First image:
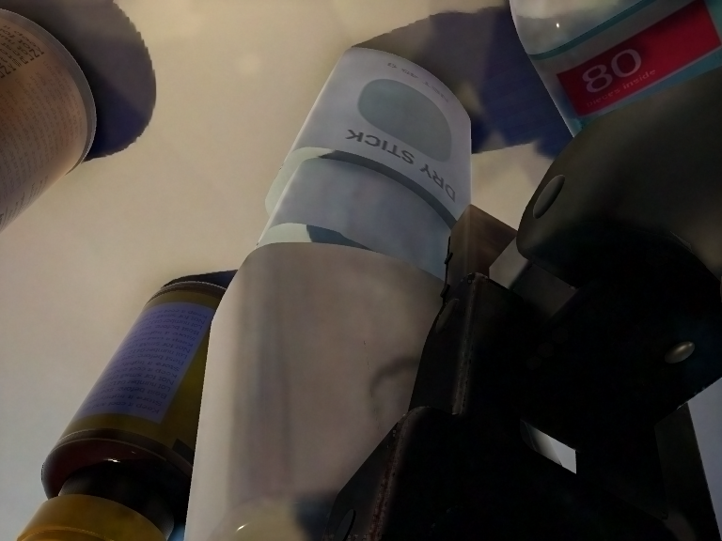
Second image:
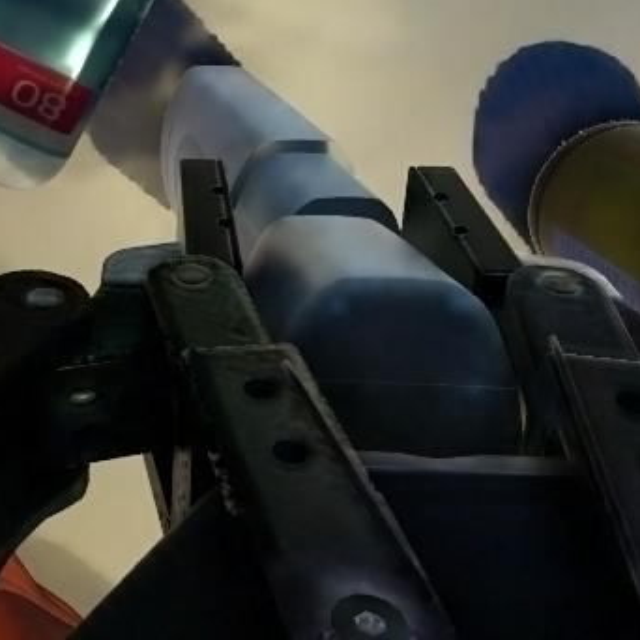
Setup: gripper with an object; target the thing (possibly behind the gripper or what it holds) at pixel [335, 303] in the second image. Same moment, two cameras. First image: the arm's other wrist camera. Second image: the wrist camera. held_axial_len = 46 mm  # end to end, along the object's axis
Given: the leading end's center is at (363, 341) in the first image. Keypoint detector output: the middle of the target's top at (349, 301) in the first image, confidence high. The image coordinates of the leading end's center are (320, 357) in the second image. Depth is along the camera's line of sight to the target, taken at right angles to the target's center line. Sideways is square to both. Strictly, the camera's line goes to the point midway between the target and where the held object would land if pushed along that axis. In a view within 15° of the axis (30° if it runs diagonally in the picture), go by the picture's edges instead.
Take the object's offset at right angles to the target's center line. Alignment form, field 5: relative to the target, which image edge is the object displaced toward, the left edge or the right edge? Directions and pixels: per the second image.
Left edge
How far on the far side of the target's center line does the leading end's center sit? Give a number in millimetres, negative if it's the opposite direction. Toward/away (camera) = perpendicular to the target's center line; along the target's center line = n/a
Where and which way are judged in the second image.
-6.3
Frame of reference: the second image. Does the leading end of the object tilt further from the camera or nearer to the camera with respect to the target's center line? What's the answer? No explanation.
further
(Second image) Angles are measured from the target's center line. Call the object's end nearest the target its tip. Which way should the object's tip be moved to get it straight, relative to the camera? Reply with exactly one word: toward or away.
toward
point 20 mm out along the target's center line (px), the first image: (332, 375)
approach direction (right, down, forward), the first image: [0.13, -0.56, 0.82]
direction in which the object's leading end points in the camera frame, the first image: [-0.11, -0.52, 0.85]
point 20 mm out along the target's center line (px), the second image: (377, 358)
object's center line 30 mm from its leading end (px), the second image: (363, 429)
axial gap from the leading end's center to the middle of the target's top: 20.4 mm
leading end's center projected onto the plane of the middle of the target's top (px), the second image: (283, 301)
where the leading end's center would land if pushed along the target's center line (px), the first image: (378, 267)
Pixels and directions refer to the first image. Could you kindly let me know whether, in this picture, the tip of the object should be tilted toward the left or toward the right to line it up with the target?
The tip should be tilted toward the right.
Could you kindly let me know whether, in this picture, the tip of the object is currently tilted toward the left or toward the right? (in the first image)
The tip is tilted toward the left.
